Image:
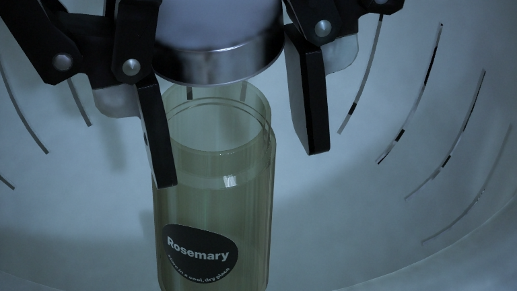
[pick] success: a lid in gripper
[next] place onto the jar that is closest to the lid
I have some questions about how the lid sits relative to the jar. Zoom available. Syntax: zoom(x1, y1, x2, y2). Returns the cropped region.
zoom(90, 0, 360, 270)
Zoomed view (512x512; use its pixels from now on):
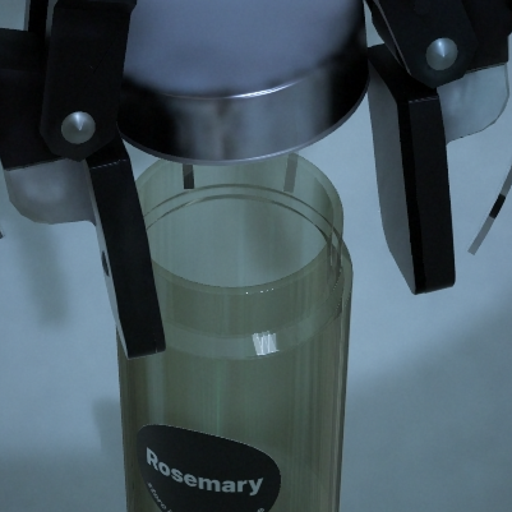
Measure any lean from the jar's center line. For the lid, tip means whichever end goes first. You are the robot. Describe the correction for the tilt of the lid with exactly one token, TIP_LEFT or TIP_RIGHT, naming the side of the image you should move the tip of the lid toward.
TIP_LEFT
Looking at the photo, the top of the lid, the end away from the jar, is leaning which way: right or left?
left
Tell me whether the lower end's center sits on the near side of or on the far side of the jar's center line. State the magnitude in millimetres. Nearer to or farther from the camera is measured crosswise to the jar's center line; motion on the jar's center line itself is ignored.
Near side, 0.5 mm
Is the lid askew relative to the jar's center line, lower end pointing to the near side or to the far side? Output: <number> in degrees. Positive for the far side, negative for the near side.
-4.5
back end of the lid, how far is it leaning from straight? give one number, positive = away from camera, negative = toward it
+4.5°
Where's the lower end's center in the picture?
[234, 82]
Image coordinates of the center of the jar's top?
[232, 213]
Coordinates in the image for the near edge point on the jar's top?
[232, 294]
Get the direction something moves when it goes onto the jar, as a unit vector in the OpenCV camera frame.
[-0.03, 0.69, 0.72]
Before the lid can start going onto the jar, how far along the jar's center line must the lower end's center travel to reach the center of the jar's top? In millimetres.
30.5 mm
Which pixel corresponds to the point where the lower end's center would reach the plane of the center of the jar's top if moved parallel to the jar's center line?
[234, 215]
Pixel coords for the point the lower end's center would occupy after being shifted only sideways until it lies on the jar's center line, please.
[232, 80]
